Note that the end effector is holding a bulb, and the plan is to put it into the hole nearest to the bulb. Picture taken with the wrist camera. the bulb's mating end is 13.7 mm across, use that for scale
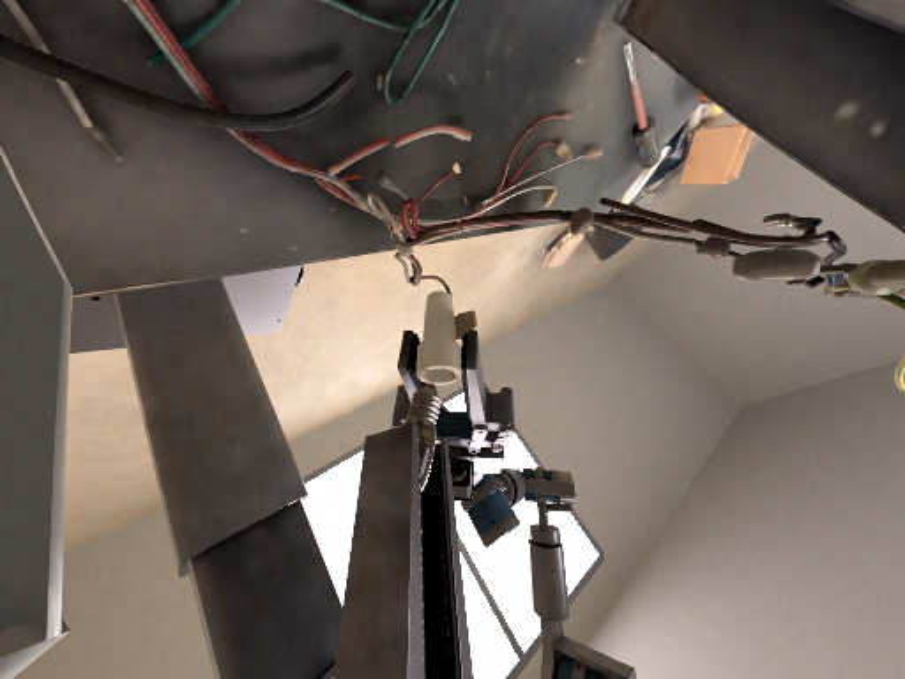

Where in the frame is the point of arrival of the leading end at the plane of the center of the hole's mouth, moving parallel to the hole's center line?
(430, 377)

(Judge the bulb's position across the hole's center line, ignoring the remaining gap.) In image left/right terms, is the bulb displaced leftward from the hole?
Yes

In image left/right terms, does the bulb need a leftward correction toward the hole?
No

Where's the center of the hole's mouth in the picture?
(439, 376)

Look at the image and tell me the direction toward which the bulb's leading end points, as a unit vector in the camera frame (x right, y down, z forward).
[0.21, -0.85, 0.49]

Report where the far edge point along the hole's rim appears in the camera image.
(438, 382)

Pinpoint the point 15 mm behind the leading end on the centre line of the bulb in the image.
(421, 419)

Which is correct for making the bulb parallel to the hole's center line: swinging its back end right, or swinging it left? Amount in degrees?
right, 13°

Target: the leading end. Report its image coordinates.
(430, 387)

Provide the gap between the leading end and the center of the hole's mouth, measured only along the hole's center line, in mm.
5 mm

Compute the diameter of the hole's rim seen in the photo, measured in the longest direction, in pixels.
33 px

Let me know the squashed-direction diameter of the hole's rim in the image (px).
14 px

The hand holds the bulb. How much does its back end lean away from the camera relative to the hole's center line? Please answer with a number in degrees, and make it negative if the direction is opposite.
4

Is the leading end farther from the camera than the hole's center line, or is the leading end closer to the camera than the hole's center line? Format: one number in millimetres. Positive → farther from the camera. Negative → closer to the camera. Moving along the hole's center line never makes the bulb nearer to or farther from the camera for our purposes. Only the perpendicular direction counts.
1

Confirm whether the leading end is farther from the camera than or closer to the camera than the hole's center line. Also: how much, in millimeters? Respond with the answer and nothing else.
farther, 1 mm

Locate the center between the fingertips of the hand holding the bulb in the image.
(409, 448)

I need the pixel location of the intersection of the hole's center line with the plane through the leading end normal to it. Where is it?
(439, 386)

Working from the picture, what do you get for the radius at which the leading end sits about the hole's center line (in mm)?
4 mm
